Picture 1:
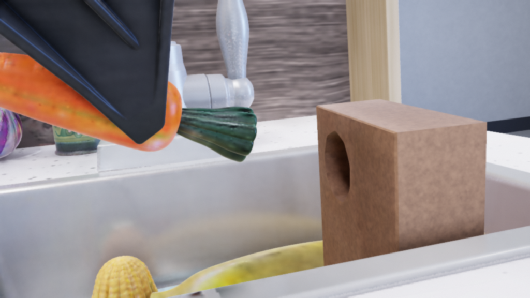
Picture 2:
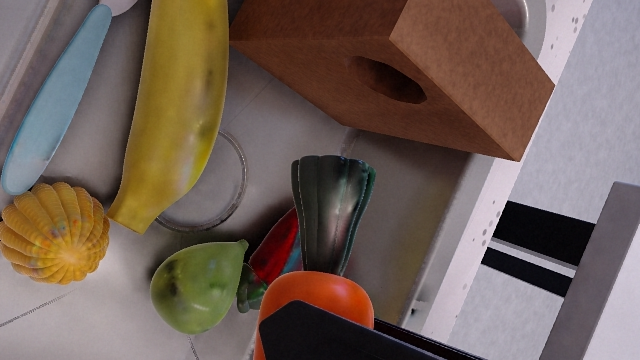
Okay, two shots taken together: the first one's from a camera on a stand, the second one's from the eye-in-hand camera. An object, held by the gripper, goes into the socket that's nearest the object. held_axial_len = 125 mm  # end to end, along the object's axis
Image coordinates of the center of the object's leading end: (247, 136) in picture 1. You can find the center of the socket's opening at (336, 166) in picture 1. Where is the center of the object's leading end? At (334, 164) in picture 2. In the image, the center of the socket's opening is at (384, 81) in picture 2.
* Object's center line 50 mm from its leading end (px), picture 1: (126, 107)
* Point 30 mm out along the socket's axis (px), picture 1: (265, 175)
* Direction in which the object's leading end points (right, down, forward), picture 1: [0.91, 0.20, 0.37]
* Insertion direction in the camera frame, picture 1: [0.97, -0.11, 0.20]
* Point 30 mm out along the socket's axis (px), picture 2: (342, 164)
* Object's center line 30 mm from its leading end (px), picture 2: (319, 273)
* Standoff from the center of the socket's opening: 33.8 mm
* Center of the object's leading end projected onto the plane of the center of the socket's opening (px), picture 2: (388, 57)
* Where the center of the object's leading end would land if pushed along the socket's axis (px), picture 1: (323, 127)
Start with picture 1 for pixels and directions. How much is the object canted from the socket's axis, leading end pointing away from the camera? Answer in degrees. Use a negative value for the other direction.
12
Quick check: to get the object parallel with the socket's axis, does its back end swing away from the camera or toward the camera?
Away
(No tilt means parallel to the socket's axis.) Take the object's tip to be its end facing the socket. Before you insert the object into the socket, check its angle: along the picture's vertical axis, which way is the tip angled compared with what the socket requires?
Down
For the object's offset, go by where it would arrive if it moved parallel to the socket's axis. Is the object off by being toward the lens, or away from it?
Away from the lens, 10.5 mm.
